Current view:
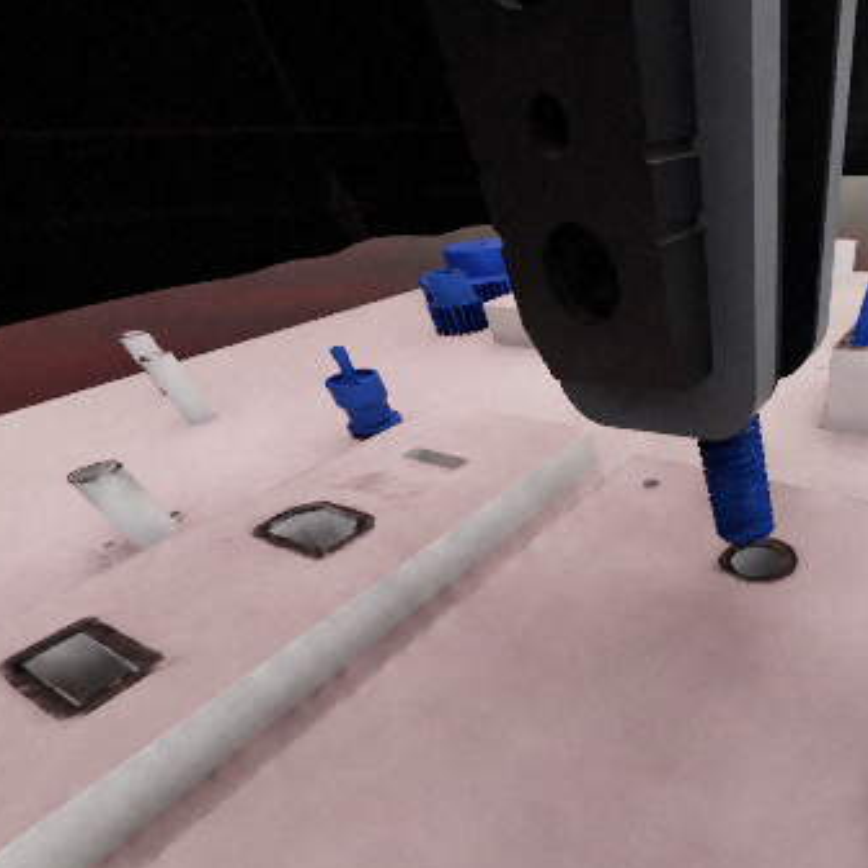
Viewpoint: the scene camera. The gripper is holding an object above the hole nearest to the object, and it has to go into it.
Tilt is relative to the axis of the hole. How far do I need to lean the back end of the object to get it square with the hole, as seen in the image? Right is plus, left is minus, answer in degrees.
9°

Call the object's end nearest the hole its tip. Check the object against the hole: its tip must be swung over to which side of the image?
Left

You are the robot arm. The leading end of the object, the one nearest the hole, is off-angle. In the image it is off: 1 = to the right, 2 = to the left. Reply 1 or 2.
1

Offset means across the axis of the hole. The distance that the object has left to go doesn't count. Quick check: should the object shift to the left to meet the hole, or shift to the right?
It should shift to the right.

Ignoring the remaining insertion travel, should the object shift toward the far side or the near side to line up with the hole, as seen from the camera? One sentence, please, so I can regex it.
It should shift toward the far side.
